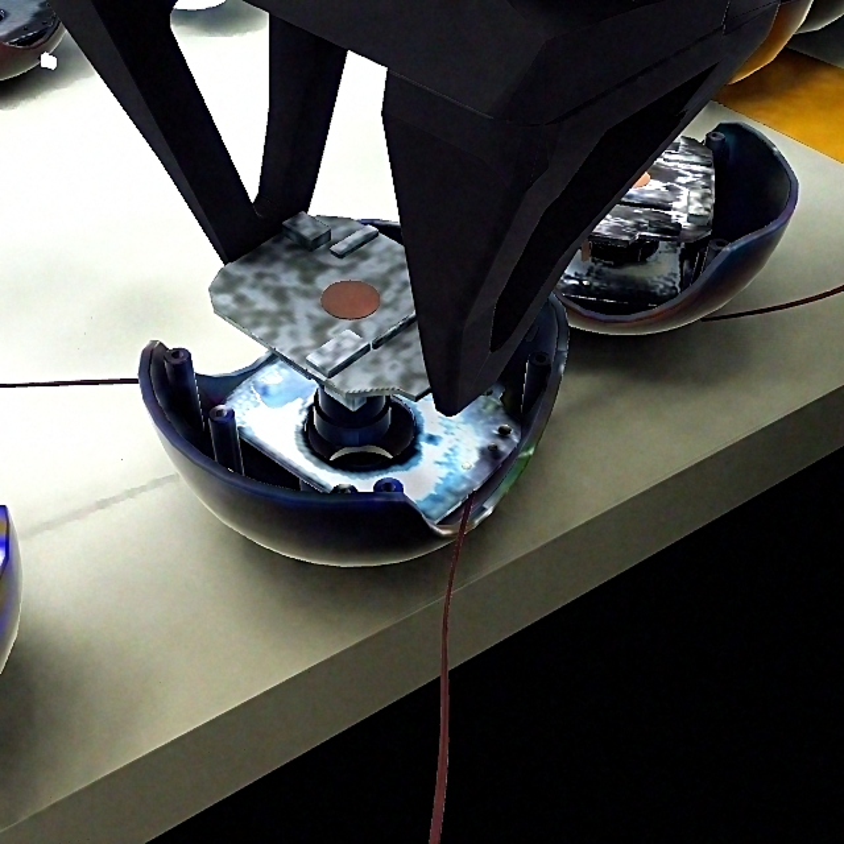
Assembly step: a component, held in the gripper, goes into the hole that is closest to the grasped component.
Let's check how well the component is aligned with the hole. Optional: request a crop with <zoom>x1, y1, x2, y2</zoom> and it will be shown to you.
<zoom>130, 180, 510, 560</zoom>
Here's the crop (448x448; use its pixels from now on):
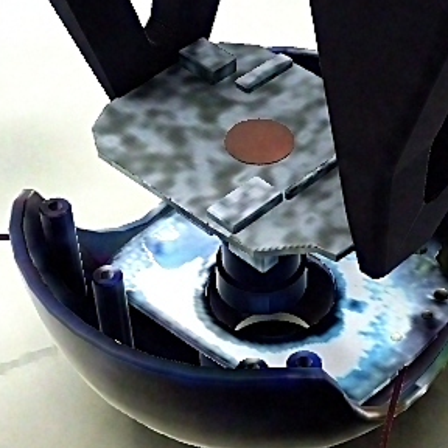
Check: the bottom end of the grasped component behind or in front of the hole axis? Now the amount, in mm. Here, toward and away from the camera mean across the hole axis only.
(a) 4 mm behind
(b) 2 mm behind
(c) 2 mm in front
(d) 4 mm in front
c
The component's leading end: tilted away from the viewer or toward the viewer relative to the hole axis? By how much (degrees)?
away, 4°
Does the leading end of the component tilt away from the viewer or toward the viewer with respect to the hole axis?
away
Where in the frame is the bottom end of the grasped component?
[261, 283]
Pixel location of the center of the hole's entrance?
[271, 288]
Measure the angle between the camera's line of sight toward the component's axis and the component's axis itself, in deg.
43°
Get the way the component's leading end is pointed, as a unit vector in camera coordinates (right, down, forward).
[-0.04, 0.68, 0.74]
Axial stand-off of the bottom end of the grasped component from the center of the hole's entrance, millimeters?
3 mm
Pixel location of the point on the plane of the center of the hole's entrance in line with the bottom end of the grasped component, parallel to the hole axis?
[262, 296]
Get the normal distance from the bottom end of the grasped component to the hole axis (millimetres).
3 mm
